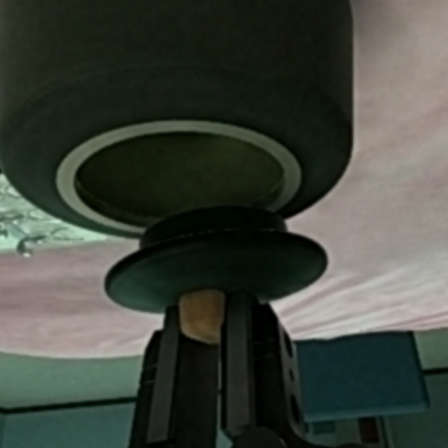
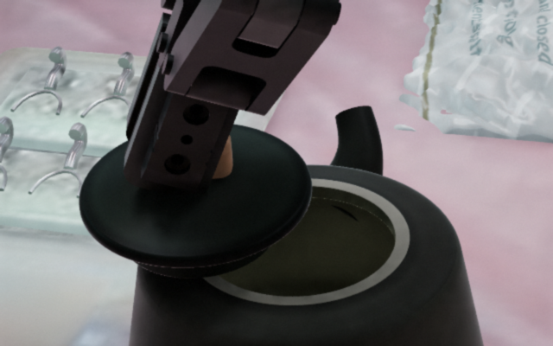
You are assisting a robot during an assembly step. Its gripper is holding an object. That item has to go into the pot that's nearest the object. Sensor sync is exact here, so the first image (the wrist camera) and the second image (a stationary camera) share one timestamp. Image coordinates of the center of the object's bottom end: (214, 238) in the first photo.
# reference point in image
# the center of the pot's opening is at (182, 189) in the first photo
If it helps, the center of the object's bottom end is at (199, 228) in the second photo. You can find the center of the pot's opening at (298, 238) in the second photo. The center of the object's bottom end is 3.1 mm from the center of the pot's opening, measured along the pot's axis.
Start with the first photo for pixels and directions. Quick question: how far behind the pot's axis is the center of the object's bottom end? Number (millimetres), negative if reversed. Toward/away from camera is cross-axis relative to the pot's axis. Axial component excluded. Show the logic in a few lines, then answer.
The first photo: leading end at (214, 238), pot at (182, 189)
The second photo: leading end at (199, 228), pot at (298, 238)
Let g be the gap along the axis, d the offset away from the first photo's camera, and s the offset to the right in the first photo
s ≈ 7.8 mm
In the first photo it looks 13.9 mm out along the axis: 0.89 g + 0.46 d - 0.02 s = 13.9
In the second photo it looks -25.6 mm across the axis (right is positive): -0.91 d - 0.4 s = -25.6
Solving: g = 3.0 mm, d = 24.7 mm
Final answer: 24.7

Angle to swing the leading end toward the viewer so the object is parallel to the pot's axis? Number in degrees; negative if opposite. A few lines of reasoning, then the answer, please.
If it were straight, the object would be seen about 68° from end-on
It's seen about 68° from end-on
Its tail end leans 68 - 68 = 0°
Final answer: 0

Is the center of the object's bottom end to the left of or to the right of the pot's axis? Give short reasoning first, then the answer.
Leading end at (214, 238), pot at (182, 189)
Gap along the axis ≈ 3.1 mm
Pushed straight in, it lands at (213, 228)
Its miss has a component of 29.5 px to the right
Scale that way ≈ 3.78 px/mm
Offset = 29.5 / 3.78 = 7.8 mm
Final answer: Right

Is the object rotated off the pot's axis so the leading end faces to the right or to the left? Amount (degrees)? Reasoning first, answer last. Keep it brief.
Leading end at (214, 238)
20 mm back along its center line: (221, 308)
If it were straight, that would be at (217, 309)
The difference has a component of 4.2 px to the right
At about 3.79 px/mm, that's 4.2 / 3.79 = 1.1 mm
Its tail end leans asin(1.1 / 20) = 3° that way, so its leading end points to the left
Final answer: Left, 3 degrees
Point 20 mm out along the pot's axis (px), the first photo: (183, 269)
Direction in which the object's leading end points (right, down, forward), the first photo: [-0.13, -0.86, 0.50]
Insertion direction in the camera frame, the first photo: [-0.08, -0.87, 0.50]
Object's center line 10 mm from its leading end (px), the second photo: (196, 197)
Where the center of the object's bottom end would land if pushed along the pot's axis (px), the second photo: (200, 238)

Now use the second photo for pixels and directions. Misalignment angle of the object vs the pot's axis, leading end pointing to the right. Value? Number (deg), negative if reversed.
1

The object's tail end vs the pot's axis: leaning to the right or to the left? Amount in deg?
Left, 1 degree
